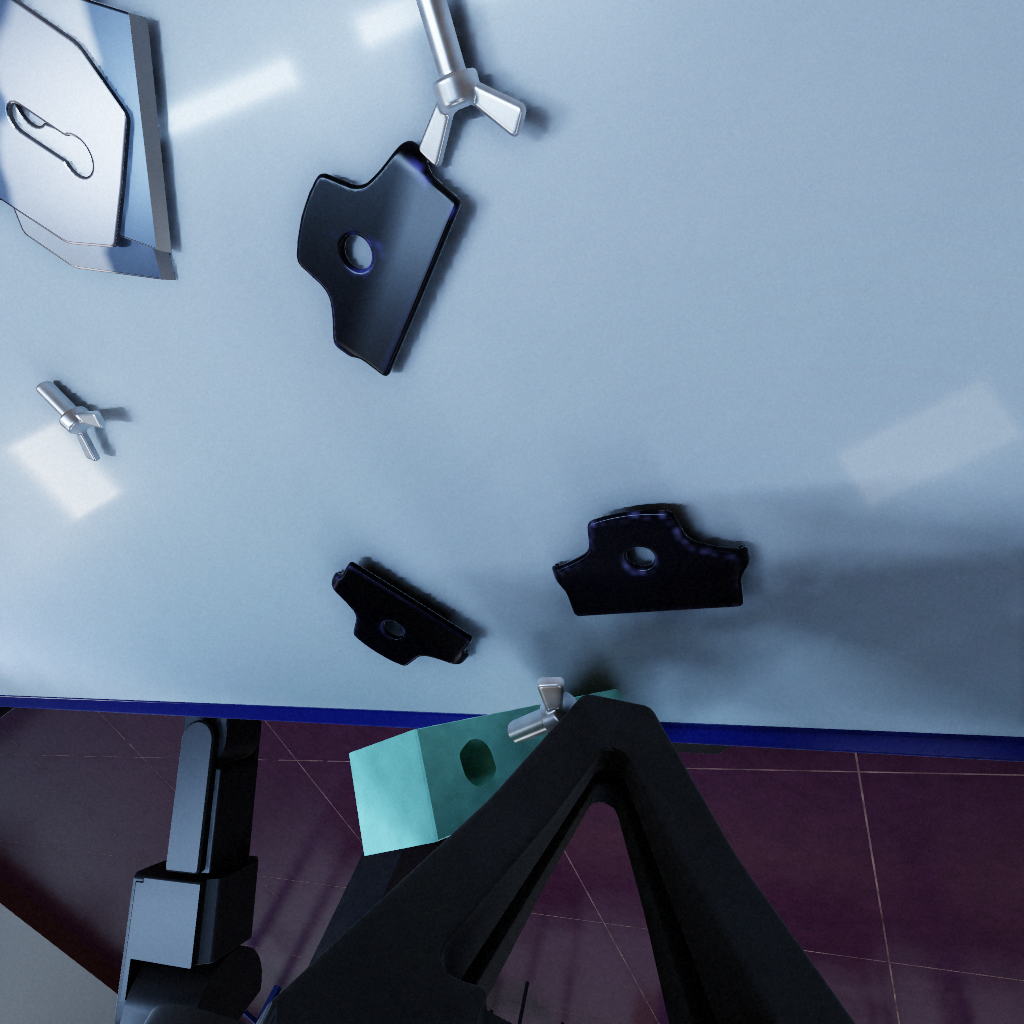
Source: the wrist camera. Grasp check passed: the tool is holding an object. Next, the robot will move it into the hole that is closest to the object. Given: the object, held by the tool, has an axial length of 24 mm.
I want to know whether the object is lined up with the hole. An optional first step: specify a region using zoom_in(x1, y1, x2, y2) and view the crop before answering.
zoom_in(430, 630, 670, 870)
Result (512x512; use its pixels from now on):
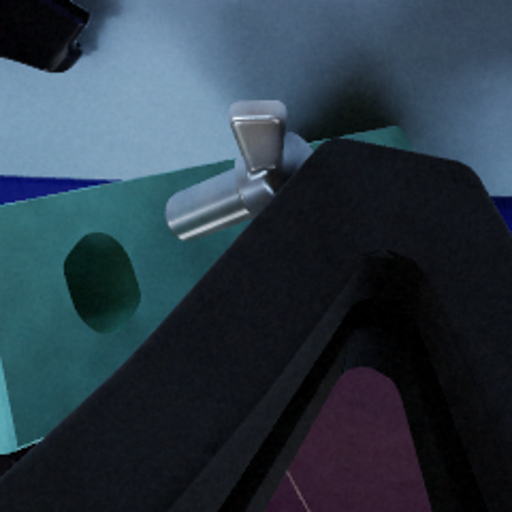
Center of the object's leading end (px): [180, 218]
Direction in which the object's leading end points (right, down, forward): [-0.66, 0.49, 0.57]
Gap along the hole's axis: 0.0101 m
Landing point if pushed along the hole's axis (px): [111, 240]
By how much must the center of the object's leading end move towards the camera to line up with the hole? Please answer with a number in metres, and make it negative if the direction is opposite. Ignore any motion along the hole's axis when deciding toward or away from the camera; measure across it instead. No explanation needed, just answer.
0.0027
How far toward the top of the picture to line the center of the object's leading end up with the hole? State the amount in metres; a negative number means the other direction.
-0.0036
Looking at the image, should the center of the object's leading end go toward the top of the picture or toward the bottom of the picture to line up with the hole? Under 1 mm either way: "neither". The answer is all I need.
Down
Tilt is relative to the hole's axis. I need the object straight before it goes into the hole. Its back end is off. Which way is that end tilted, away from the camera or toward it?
Toward the camera.
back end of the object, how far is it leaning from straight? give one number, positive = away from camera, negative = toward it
-4°
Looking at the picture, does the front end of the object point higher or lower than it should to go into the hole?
lower
